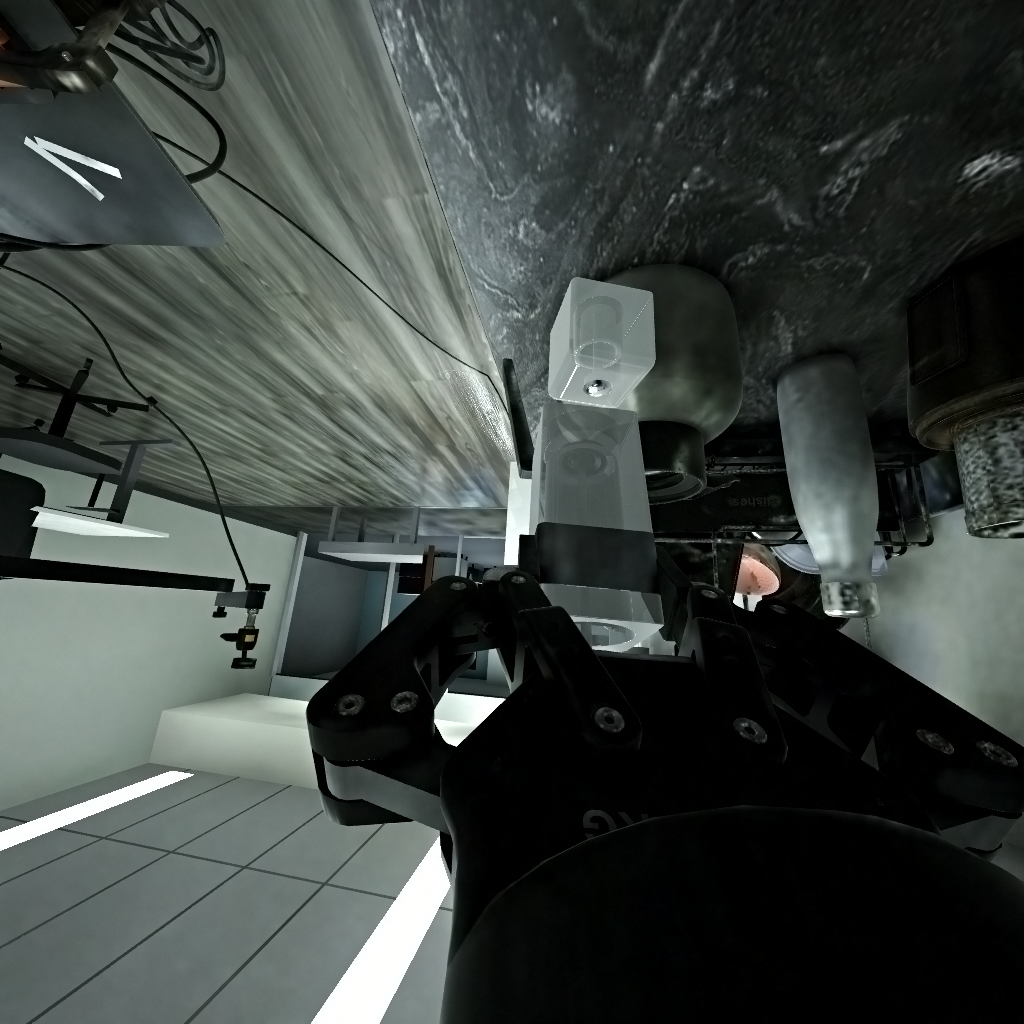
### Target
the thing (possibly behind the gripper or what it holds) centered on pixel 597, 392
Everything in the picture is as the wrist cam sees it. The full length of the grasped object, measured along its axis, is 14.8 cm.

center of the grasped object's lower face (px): (580, 437)
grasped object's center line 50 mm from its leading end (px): (582, 517)
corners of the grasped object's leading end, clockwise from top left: (543, 400), (638, 410), (611, 468), (532, 460)
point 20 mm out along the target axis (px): (597, 425)
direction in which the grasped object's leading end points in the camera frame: [0.07, -0.85, 0.52]
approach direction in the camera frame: [0.06, -0.96, 0.26]
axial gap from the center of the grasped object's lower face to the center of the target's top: 28.2 mm
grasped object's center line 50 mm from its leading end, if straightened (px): (579, 528)
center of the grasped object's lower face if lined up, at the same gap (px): (597, 439)
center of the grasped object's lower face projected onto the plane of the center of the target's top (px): (581, 391)
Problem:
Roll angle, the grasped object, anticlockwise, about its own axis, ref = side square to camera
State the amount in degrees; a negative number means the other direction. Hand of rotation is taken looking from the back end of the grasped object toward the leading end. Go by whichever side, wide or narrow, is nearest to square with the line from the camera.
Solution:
-13.8
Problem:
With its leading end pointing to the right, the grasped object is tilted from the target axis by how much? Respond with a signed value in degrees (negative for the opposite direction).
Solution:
-2.2
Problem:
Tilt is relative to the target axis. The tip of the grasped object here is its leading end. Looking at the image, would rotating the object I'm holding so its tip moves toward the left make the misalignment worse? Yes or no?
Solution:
Yes
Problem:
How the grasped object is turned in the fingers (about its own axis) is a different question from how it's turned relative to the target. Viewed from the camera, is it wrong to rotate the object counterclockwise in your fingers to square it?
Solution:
No
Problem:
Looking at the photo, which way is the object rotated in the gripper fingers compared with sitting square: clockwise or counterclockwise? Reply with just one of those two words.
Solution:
clockwise
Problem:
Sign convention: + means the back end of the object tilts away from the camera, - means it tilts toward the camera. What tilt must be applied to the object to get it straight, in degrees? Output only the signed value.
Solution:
+16.1
